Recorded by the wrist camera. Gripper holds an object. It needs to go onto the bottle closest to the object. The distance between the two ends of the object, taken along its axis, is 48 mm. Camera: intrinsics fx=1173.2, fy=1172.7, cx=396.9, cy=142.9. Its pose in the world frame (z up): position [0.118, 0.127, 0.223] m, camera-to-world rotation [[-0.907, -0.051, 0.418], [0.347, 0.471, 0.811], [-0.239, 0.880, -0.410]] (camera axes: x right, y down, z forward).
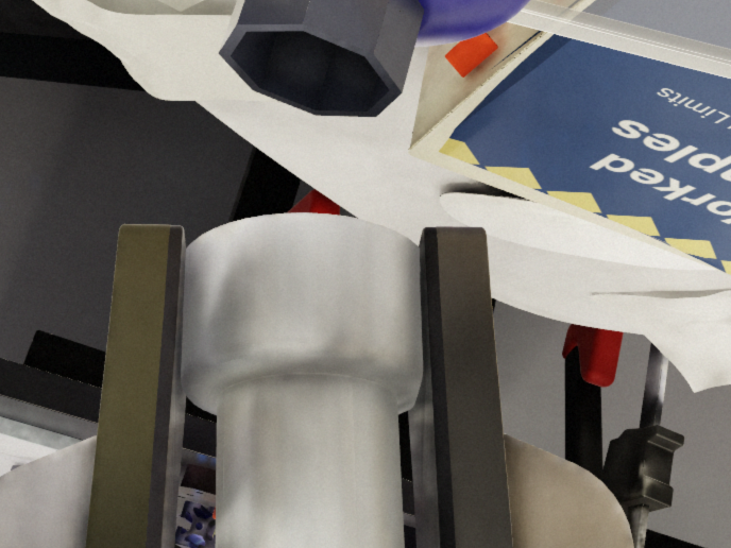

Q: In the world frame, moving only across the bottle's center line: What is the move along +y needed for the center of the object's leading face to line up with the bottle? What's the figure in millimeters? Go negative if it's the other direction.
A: -5.2
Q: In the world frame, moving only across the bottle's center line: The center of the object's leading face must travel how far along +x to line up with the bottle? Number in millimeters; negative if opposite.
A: 3.9
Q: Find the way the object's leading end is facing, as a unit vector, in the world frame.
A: [0.27, -0.01, -0.96]
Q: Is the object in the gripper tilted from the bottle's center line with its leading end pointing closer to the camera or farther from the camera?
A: Farther
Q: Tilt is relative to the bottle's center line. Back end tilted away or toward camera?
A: toward
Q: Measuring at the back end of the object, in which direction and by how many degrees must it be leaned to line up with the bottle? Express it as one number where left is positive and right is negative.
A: +14°
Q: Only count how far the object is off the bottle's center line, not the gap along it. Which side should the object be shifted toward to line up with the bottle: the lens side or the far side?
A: the lens side
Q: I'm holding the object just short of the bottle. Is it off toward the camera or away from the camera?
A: It's off away from the camera.
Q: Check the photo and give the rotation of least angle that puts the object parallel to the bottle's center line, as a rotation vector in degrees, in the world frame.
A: [1, 16, 0]
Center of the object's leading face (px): (304, 265)
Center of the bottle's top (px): (309, 73)
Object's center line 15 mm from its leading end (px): (302, 392)
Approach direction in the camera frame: [0.24, -0.88, 0.41]
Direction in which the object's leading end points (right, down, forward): [-0.02, -0.87, 0.50]
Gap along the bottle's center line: 22.4 mm
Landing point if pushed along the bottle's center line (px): (354, 96)
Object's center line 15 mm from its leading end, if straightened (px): (267, 392)
